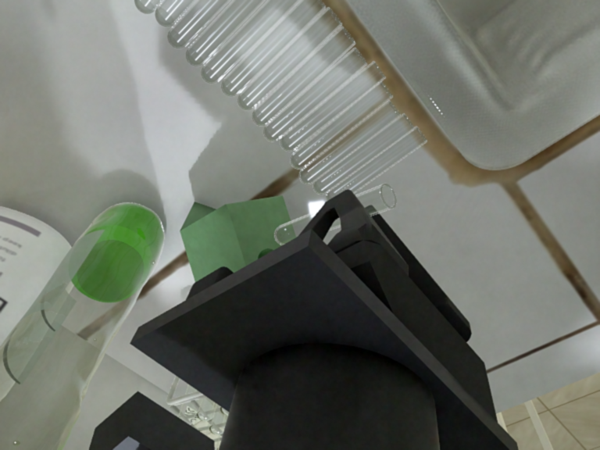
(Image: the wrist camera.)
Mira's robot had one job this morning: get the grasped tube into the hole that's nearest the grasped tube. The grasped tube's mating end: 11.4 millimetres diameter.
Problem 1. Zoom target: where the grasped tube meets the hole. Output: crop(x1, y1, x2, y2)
crop(220, 190, 330, 300)
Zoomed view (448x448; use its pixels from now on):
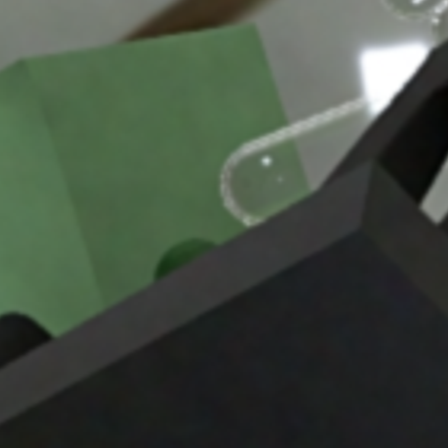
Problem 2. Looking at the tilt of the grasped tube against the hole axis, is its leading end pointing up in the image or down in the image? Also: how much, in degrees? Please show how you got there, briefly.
Leading end at (236,194)
10 mm back along its center line: (287,175)
If it were straight, that would be at (284,174)
The difference has a component of 1.9 px down in the image
At about 7.78 px/mm, that's 1.9 / 7.78 = 0.2 mm
Its rear end leans asin(0.2 / 10) = 1° that way, so its leading end points up in the image
Answer: Up, 1°
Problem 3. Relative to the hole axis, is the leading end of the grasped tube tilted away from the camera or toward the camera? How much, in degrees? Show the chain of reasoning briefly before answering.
If it were straight, the grasped tube would be seen about 42° from end-on
It's seen about 45° from end-on
Its rear end leans 45 - 42 = 3° away from the camera, so its leading end points toward the camera
Answer: Toward, 3°
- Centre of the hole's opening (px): (205,300)
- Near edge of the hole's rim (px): (157,320)
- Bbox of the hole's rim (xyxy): [153, 238, 254, 363]
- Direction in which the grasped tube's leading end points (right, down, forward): [-0.69, 0.27, 0.67]
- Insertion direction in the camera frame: [-0.65, 0.28, 0.70]
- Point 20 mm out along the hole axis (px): (301,266)
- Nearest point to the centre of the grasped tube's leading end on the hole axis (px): (254,283)
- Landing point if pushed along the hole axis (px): (188,214)
